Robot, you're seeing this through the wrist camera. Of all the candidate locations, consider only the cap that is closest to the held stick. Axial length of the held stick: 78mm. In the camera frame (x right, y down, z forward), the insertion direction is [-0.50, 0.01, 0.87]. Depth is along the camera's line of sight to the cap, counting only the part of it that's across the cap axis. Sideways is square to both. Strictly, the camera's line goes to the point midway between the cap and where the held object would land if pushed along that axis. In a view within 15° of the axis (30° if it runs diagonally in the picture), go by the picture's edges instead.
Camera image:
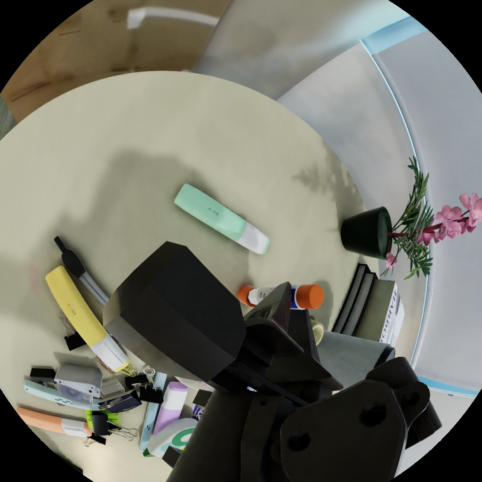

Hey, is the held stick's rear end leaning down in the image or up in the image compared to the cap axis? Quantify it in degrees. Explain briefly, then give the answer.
Leading end at (254, 296)
50 mm back along its center line: (290, 296)
If it were straight, that would be at (288, 309)
The difference has a component of 12.6 px up in the image
At about 1.21 px/mm, that's 12.6 / 1.21 = 10.4 mm
Its rear end leans asin(10.4 / 50) = 12° that way, so its leading end points down in the image
Final answer: Up, 12°

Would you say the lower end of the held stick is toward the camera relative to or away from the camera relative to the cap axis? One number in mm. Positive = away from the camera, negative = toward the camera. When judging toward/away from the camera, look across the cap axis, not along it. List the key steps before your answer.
Leading end at (254, 296), cap at (254, 297)
Gap along the axis ≈ 6.4 mm
Pushed straight in, it lands at (251, 295)
Its miss has a component of 3.6 px toward the camera
Scale that way ≈ 0.76 px/mm
Offset = 3.6 / 0.76 = 4.7 mm
Final answer: -4.7

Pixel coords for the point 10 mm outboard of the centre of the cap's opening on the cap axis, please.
(259, 299)

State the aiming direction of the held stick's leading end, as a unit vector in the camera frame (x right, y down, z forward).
[-0.52, 0.22, 0.83]

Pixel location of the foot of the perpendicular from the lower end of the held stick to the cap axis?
(257, 299)
